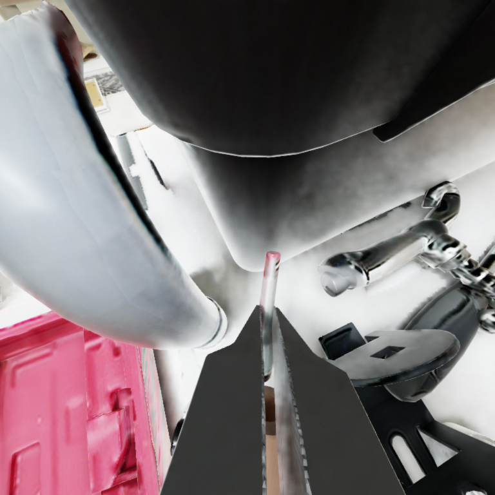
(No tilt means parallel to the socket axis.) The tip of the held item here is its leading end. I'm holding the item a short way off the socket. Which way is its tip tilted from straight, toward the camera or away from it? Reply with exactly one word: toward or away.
away
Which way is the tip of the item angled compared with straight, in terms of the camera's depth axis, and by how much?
Away from the camera, 4°
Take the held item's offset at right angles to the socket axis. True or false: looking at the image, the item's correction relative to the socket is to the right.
True
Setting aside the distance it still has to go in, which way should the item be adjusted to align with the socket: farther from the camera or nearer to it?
Nearer
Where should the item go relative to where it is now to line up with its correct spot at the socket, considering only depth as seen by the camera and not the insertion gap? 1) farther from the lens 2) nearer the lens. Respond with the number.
2
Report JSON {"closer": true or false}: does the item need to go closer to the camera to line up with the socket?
{"closer": true}
